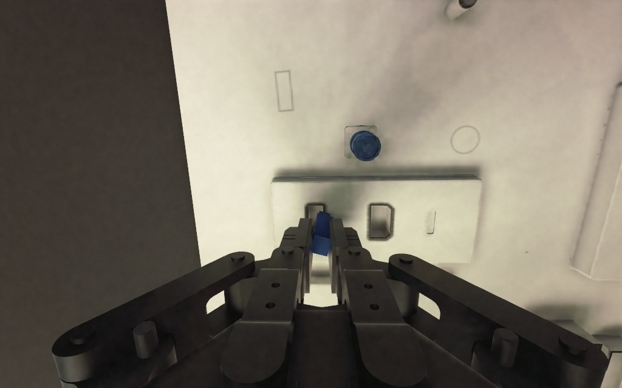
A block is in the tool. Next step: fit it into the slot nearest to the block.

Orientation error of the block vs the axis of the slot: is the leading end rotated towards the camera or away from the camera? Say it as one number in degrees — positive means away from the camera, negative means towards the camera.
+1

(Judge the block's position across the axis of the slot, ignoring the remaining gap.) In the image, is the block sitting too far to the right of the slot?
Yes

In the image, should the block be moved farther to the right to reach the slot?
No

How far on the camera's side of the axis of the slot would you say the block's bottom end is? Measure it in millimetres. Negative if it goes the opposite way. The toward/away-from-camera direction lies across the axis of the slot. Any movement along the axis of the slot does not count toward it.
-1.9

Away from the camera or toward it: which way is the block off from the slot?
away

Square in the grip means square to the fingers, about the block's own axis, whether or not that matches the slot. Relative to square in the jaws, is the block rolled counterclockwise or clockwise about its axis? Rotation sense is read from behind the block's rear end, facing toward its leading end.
Clockwise

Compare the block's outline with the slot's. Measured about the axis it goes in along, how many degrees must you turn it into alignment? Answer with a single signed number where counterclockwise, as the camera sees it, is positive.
+14 degrees

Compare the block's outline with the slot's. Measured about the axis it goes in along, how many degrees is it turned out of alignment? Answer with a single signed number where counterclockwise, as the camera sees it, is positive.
-14 degrees

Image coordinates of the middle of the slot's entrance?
(316, 222)

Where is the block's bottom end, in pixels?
(321, 226)

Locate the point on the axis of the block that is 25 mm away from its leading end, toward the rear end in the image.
(321, 244)

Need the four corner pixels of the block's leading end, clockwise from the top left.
(319, 210), (330, 213), (322, 241), (312, 238)

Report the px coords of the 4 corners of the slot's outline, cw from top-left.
(308, 206), (323, 206), (323, 238), (308, 237)

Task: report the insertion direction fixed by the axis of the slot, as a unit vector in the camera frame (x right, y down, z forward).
[0.04, -0.27, 0.96]

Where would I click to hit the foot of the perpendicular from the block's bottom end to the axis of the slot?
(316, 222)

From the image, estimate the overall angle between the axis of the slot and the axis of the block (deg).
1°
